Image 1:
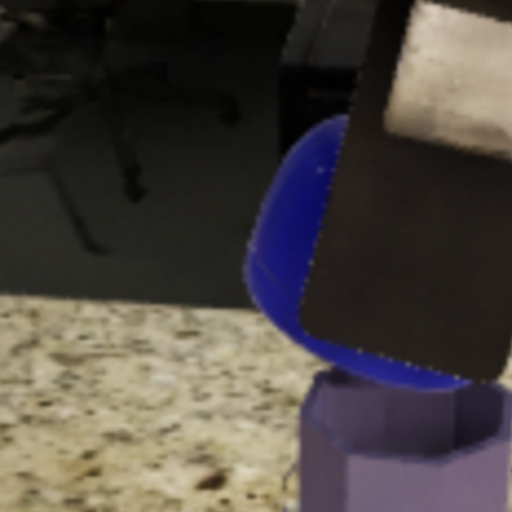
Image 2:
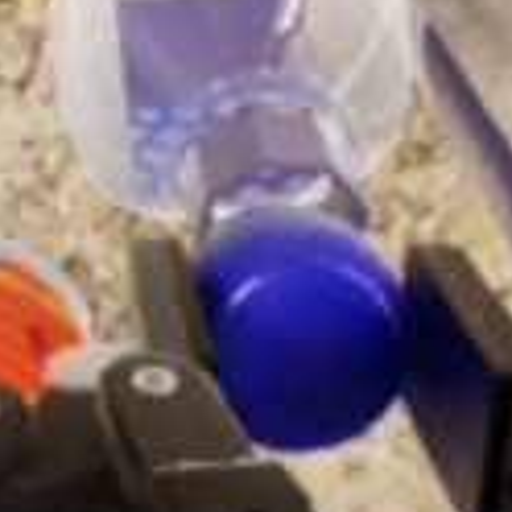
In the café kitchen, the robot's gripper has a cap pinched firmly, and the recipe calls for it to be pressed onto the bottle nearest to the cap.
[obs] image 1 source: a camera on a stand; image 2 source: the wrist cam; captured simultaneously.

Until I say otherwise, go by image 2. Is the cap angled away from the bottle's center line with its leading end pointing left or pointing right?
Left
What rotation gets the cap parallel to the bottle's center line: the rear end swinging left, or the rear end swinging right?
Left
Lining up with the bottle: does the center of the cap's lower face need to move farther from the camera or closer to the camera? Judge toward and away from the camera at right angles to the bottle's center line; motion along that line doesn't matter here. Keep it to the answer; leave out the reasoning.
Closer
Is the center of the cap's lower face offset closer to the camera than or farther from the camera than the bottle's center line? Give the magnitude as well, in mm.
Farther, 4.5 mm
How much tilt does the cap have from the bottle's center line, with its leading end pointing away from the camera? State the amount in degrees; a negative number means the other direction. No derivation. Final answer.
19.8
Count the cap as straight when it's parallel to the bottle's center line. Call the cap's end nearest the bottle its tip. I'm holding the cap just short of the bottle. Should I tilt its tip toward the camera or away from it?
Toward the camera.
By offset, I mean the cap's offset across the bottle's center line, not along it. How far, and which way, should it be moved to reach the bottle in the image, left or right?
3.6 mm right
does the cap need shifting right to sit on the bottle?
yes
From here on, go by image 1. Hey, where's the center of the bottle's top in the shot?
(408, 403)
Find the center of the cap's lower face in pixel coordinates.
(365, 317)
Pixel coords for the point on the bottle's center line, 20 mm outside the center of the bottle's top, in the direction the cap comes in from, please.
(413, 249)
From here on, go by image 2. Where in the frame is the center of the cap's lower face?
(276, 305)
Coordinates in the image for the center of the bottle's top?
(281, 233)
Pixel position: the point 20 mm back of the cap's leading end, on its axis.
(303, 355)
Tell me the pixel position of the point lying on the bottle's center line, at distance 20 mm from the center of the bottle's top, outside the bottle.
(307, 320)
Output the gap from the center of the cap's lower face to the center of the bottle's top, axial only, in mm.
10.2 mm
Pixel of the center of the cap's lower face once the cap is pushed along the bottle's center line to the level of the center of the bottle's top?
(264, 262)
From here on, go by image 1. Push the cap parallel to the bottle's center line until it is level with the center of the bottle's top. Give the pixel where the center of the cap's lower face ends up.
(364, 392)
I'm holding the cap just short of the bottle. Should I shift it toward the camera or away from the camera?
I should shift it toward the camera.
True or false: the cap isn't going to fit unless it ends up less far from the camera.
True
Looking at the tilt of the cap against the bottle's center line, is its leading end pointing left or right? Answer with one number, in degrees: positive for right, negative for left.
-20.4
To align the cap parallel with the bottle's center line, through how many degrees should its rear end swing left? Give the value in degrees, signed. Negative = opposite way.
20.4
